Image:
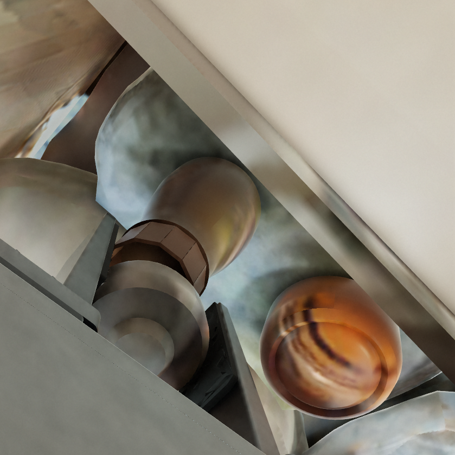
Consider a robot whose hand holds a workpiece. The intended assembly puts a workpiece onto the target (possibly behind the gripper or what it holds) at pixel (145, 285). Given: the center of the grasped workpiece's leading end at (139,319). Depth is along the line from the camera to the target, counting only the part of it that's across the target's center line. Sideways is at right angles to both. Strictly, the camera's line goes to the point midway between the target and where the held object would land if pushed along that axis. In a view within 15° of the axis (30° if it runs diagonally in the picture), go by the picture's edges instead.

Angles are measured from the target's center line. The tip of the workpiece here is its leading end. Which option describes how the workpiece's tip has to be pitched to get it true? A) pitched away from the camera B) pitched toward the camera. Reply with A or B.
B

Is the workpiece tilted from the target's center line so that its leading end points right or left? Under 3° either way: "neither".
Left

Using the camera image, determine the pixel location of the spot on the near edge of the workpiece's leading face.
(174,268)

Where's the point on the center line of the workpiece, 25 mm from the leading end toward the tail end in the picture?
(137,355)

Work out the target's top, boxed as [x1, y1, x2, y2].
[99, 238, 193, 329]

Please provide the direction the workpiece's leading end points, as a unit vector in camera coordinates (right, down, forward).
[-0.05, -0.31, 0.95]

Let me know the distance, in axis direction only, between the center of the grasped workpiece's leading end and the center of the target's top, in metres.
0.0202 m

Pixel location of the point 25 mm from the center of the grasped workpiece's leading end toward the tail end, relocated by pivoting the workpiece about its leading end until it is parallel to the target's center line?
(107,361)

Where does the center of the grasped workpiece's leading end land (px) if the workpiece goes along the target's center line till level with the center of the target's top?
(160,291)
